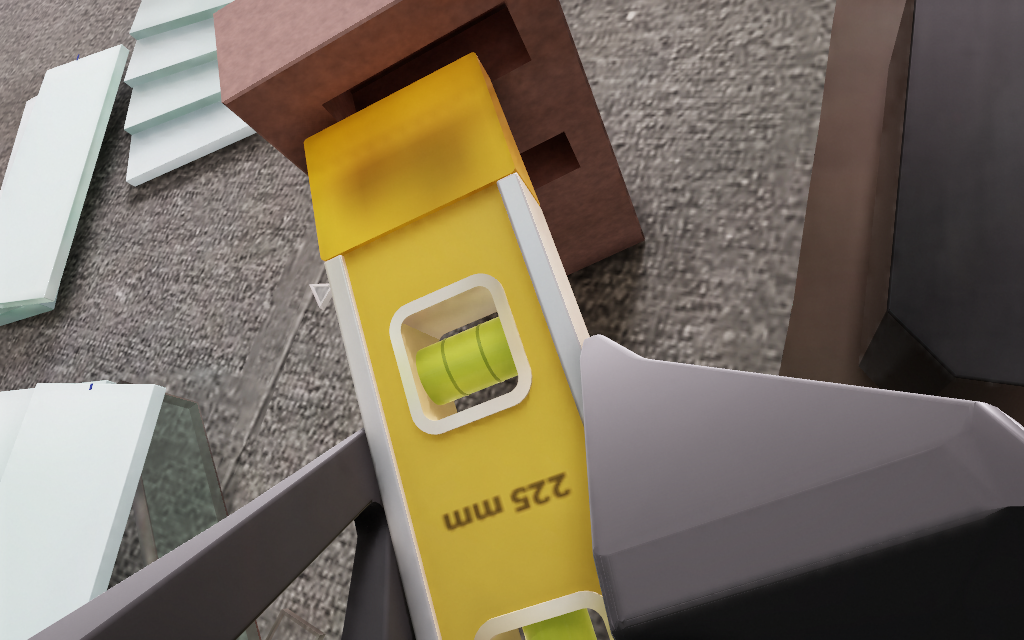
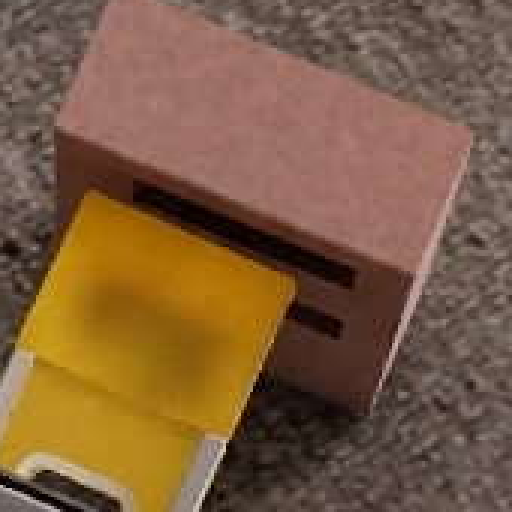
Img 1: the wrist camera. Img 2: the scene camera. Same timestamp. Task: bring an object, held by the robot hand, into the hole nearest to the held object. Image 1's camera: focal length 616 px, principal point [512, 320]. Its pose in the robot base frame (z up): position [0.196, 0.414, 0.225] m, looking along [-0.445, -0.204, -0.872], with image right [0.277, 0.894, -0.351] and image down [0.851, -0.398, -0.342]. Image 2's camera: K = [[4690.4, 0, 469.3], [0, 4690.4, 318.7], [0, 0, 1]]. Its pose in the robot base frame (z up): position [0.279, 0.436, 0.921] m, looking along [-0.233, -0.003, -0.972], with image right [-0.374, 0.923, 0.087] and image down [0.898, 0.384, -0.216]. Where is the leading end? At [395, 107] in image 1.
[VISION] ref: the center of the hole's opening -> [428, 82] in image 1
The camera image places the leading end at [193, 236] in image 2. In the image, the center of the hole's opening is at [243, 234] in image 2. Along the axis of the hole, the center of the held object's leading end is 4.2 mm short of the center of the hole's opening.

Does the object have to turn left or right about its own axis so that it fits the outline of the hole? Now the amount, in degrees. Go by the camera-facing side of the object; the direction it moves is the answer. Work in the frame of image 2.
Left, 1 deg
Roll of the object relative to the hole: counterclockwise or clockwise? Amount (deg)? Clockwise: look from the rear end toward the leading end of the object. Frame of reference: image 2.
Clockwise, 1 deg
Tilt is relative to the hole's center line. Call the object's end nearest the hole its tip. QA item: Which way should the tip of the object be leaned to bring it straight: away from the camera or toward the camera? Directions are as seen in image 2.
The tip should be leaned 9° away from the camera.
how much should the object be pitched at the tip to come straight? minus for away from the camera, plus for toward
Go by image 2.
-9°
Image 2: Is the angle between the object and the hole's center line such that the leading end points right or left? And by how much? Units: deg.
Right, 1 deg
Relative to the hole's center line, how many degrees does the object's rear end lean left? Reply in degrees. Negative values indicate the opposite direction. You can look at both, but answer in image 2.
1
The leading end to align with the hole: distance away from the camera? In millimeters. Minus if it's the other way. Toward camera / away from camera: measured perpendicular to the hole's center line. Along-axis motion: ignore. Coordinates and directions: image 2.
2
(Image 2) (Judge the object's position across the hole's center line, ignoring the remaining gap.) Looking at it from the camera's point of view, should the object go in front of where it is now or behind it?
behind
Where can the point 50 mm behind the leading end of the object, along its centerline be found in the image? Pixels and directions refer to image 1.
[465, 331]
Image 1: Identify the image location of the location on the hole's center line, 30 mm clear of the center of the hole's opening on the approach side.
[464, 192]
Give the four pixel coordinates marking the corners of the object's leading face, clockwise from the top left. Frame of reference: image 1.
[302, 139], [474, 49], [488, 74], [325, 157]
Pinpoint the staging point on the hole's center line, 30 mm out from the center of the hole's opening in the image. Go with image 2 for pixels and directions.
[176, 392]
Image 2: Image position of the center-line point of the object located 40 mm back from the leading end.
[97, 450]
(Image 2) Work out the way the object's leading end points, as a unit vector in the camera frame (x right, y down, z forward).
[0.40, -0.91, 0.08]
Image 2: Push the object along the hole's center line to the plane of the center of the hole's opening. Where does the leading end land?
[203, 214]
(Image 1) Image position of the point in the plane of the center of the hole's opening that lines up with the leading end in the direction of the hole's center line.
[391, 92]
